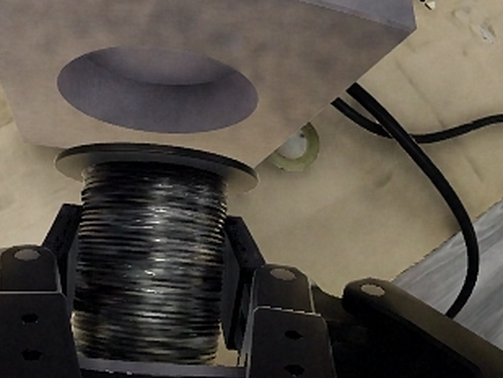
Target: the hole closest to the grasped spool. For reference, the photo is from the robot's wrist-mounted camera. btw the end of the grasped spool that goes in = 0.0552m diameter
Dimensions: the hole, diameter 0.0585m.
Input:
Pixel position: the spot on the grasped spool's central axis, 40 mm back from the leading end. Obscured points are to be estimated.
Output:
(143, 320)
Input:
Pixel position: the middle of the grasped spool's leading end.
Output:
(156, 171)
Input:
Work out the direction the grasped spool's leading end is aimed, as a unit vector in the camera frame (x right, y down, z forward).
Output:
[0.08, -0.98, 0.18]
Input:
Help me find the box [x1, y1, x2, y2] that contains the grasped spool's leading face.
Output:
[55, 142, 259, 191]
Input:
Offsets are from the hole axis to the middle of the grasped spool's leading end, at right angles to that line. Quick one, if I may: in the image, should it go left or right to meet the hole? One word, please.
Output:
left
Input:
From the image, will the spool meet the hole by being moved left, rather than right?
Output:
Yes
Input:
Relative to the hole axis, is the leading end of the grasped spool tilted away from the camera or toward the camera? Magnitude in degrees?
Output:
toward, 3.3°
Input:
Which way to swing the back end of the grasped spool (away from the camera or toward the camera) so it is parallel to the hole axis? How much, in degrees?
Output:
toward, 3.3°
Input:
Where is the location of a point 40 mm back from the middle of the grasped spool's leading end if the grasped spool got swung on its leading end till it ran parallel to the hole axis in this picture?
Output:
(143, 321)
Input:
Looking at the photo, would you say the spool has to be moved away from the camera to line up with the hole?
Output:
Yes
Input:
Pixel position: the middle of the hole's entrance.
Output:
(156, 97)
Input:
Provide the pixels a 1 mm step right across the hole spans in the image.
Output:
3.4
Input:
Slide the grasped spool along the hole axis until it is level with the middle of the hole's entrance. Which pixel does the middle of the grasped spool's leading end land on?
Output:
(164, 94)
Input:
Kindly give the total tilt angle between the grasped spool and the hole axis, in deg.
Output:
3.3°
